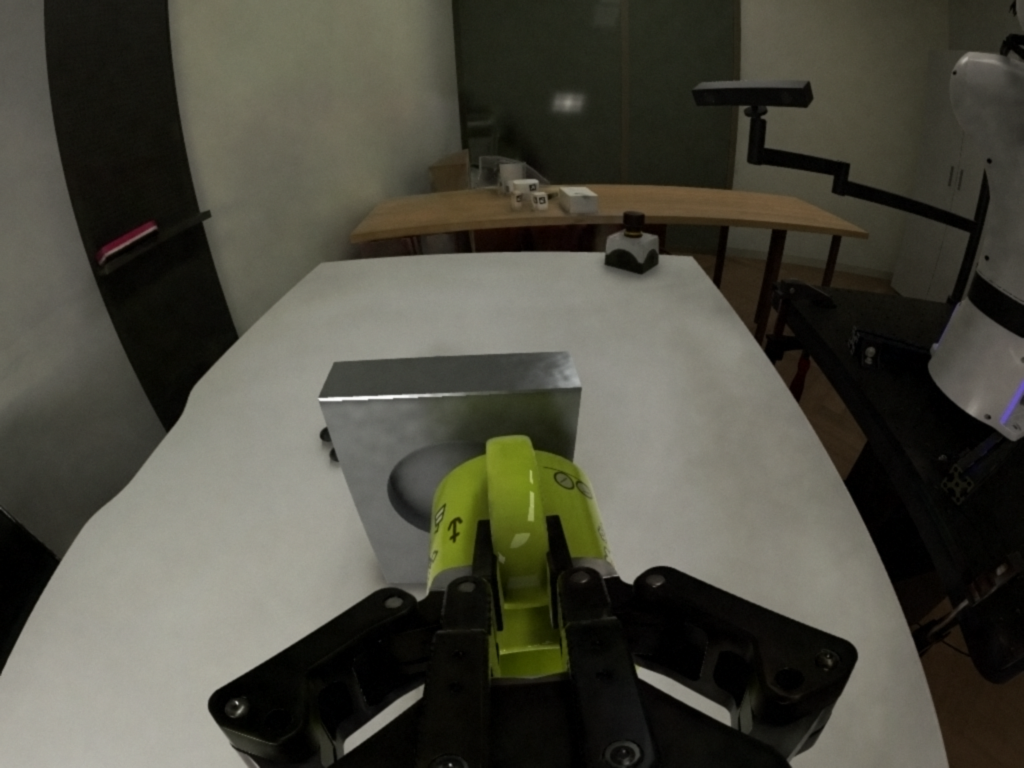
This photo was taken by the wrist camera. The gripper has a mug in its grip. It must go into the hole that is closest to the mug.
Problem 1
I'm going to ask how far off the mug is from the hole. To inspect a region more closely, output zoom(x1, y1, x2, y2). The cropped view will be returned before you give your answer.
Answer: zoom(280, 348, 700, 768)
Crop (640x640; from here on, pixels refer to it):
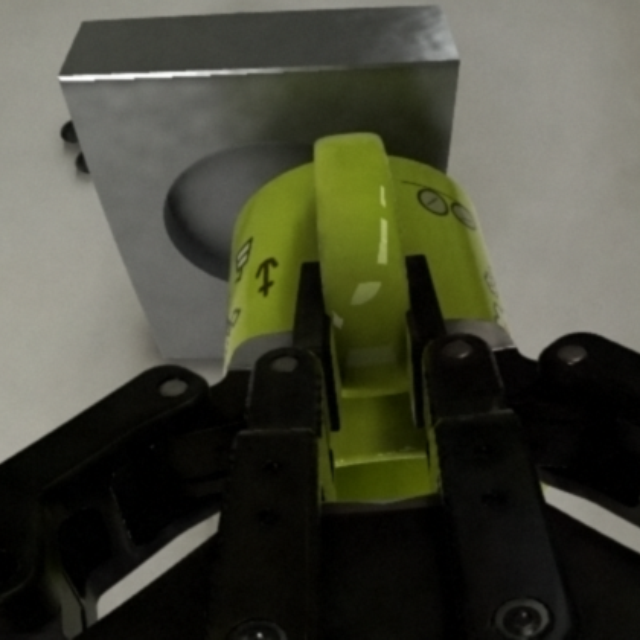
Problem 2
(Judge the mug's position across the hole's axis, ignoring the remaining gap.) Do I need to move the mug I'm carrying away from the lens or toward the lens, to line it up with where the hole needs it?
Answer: I need to move it away from the lens.
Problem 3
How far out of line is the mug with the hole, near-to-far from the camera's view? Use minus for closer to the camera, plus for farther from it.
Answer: -11.0 mm
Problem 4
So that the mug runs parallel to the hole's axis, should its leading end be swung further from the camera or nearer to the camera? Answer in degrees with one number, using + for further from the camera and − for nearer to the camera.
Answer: -1
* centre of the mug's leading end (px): (355, 243)
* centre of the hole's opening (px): (277, 225)
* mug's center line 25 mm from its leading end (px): (362, 302)
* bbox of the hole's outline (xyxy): [163, 141, 392, 290]
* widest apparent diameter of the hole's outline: 229 px
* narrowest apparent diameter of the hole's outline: 148 px
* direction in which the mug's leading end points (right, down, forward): [-0.08, -0.56, 0.83]
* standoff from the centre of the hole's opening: 18.8 mm
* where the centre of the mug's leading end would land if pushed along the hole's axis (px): (352, 202)
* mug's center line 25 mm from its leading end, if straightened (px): (361, 304)
